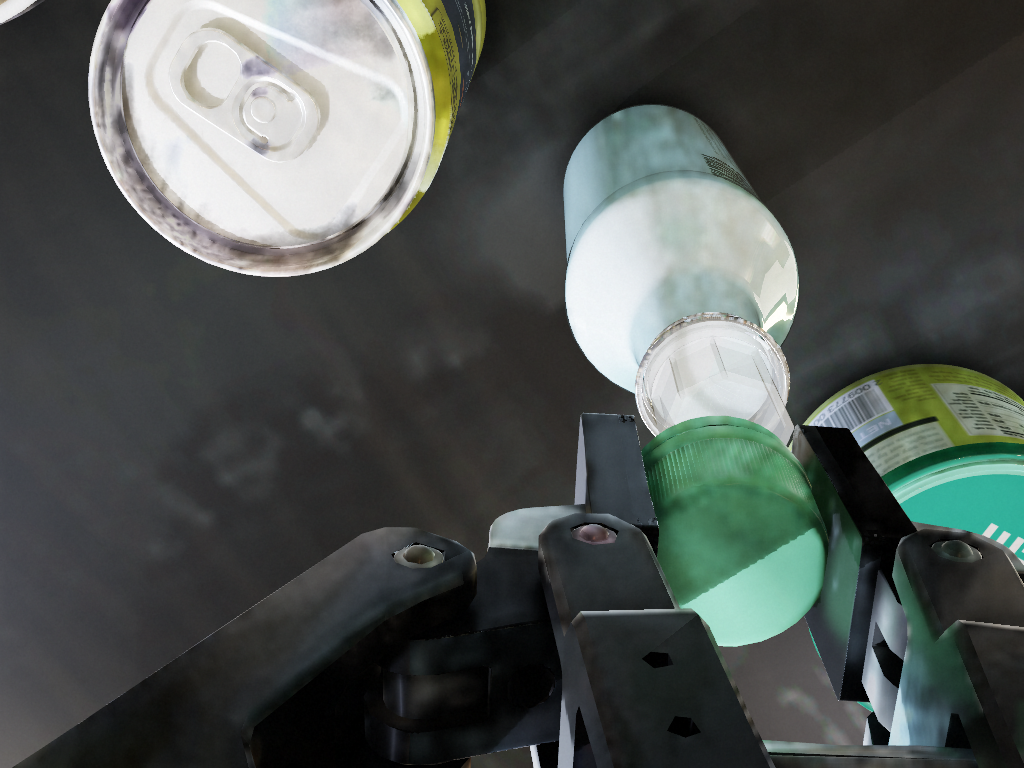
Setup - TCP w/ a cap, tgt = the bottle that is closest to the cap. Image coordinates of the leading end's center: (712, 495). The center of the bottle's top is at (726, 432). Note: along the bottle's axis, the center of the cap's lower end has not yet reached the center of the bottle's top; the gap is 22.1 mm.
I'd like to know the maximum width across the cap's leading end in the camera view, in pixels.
180
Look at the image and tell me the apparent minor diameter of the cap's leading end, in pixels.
155
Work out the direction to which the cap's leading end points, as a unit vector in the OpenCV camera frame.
[0.02, -0.40, 0.92]
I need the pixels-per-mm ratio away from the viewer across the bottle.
5.7
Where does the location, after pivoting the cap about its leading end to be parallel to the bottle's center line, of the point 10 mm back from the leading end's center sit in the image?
(722, 531)
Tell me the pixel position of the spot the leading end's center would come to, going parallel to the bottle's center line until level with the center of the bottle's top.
(694, 427)
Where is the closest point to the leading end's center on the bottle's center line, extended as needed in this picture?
(748, 500)
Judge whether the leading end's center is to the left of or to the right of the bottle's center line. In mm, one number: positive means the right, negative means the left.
-4.6
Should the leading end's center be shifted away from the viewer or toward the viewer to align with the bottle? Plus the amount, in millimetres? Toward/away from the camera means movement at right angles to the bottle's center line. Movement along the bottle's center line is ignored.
2.3 mm away
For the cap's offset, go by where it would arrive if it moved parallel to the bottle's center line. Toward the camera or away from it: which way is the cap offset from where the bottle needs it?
Toward
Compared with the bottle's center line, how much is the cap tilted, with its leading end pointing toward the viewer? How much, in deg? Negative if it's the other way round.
0.2
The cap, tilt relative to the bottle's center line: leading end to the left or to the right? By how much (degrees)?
0.2° left
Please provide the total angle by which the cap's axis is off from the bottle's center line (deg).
0.3
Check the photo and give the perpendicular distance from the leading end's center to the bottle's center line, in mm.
5.2
